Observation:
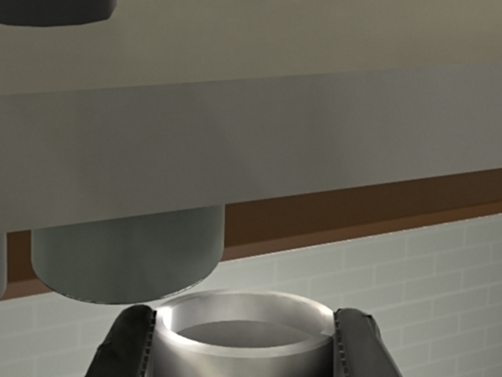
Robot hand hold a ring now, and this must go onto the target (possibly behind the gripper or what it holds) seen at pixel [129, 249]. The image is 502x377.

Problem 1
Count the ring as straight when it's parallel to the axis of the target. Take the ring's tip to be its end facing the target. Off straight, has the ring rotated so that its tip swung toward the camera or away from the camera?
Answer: Away from the camera

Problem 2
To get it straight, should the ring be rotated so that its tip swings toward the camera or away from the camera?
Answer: Toward the camera

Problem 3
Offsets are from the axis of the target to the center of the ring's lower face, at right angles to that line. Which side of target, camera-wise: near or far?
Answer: Near.

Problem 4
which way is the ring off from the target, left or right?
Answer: right

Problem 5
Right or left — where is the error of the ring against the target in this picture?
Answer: Right

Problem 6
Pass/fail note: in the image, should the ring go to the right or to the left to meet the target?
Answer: To the left
